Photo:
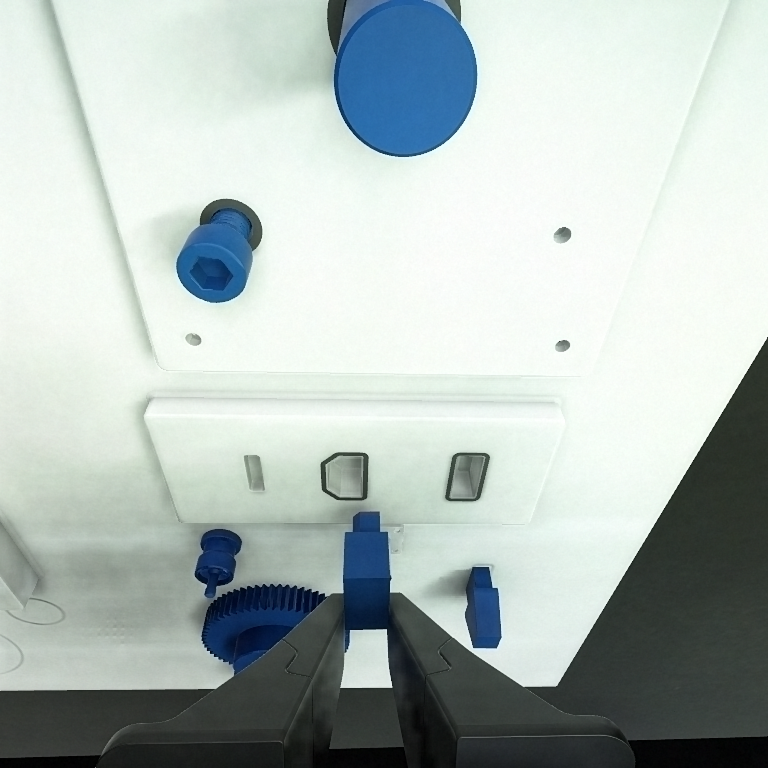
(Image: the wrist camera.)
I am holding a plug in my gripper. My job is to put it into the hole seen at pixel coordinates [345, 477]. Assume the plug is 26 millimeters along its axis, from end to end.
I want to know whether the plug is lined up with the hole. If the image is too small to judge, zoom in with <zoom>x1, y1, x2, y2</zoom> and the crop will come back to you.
<zoom>250, 420, 470, 640</zoom>
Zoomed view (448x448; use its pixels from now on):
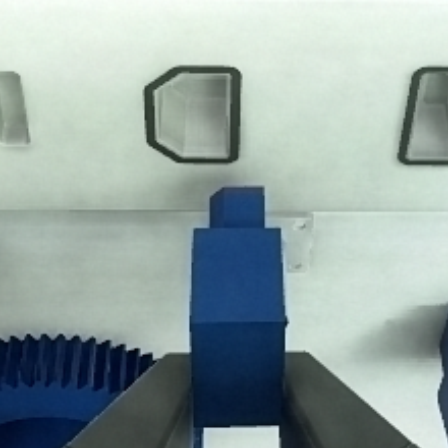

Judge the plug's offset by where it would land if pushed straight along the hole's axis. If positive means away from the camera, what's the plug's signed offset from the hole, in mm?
+12.9 mm

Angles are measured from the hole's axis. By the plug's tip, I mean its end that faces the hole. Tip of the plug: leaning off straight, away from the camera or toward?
Away

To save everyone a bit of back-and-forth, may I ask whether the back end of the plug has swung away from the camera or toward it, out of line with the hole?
Toward
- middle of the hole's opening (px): (194, 118)
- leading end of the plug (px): (236, 227)
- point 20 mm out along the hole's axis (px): (190, 233)
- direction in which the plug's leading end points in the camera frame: [-0.03, -0.52, 0.85]

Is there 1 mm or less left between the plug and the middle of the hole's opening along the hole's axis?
no
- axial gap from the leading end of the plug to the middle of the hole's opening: 10.2 mm
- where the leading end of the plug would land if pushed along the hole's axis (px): (237, 171)
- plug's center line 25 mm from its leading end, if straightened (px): (236, 387)
